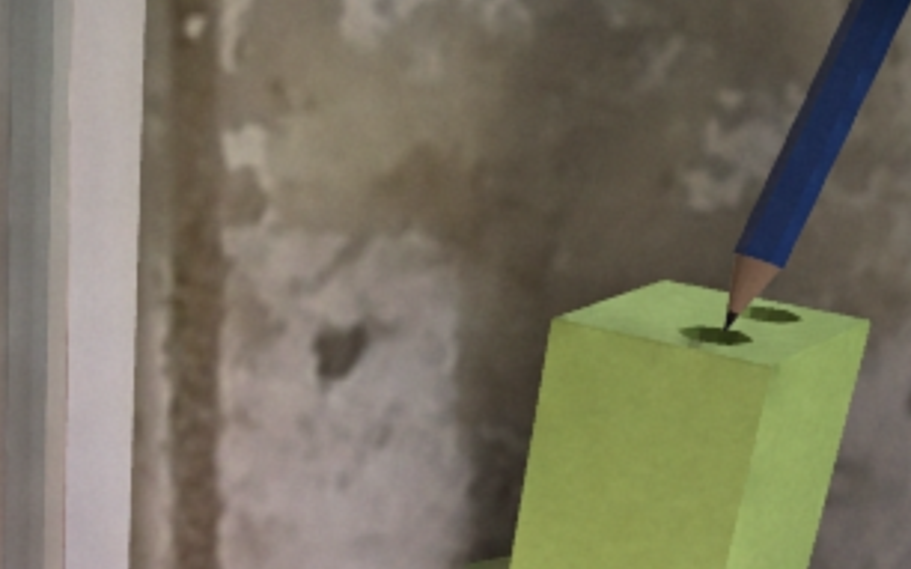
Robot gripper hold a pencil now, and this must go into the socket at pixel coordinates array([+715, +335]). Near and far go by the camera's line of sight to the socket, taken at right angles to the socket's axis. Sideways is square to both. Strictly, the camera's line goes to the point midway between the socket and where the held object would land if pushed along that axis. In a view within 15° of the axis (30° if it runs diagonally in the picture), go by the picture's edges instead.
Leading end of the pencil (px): [724, 331]
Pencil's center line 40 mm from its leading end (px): [850, 64]
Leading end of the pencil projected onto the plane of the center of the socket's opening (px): [721, 348]

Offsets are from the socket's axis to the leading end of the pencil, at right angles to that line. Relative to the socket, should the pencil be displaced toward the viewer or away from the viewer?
Away from the viewer

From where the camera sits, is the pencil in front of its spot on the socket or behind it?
in front

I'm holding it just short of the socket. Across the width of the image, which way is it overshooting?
To the right.

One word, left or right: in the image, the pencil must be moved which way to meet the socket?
left

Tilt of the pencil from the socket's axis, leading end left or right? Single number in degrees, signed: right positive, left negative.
-13

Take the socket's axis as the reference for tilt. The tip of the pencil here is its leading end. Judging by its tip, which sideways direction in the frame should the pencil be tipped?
Right

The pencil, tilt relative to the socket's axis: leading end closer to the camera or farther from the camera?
Closer

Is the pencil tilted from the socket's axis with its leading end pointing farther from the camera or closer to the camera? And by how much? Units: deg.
Closer, 14 degrees
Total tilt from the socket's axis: 18 degrees
